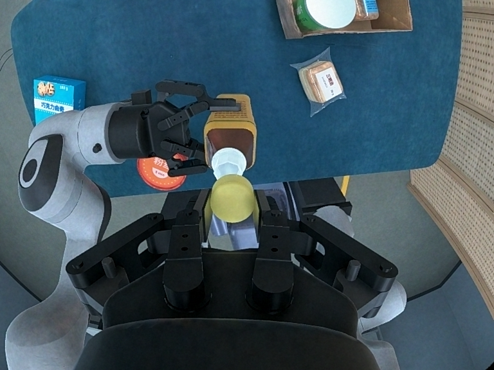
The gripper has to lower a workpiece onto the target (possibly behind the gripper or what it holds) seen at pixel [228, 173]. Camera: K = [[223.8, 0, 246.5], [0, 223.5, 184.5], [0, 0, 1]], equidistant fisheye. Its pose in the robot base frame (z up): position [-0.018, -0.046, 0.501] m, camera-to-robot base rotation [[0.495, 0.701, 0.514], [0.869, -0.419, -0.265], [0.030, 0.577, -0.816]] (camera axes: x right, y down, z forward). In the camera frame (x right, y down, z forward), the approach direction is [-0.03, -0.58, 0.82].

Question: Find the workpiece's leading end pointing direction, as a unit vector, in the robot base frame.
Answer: [0.20, -0.15, -0.97]

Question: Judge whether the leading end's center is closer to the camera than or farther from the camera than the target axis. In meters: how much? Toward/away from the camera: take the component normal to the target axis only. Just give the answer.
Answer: Closer, 0.0050 m

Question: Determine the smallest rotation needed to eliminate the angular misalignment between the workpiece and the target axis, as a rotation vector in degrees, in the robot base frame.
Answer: [9, 11, 0]

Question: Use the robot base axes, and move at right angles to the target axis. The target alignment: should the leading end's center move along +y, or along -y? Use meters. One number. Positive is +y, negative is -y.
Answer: -0.0065

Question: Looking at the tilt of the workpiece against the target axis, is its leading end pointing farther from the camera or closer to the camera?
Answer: Farther

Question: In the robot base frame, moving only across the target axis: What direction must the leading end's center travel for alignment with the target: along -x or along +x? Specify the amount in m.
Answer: +x, 0.0016 m

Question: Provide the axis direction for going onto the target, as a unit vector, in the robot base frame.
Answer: [0.00, 0.00, -1.00]

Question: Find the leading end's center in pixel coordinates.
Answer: [232, 193]

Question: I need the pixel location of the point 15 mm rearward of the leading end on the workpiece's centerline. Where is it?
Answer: [232, 202]

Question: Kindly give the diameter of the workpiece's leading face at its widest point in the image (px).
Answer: 42 px

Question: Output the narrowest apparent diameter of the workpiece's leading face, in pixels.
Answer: 38 px

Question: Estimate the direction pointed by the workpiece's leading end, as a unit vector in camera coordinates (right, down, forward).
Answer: [-0.06, -0.36, 0.93]

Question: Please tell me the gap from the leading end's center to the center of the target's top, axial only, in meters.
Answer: 0.0357 m

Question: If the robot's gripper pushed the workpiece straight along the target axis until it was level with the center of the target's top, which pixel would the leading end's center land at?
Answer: [233, 168]

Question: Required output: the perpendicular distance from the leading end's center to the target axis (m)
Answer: 0.0067 m
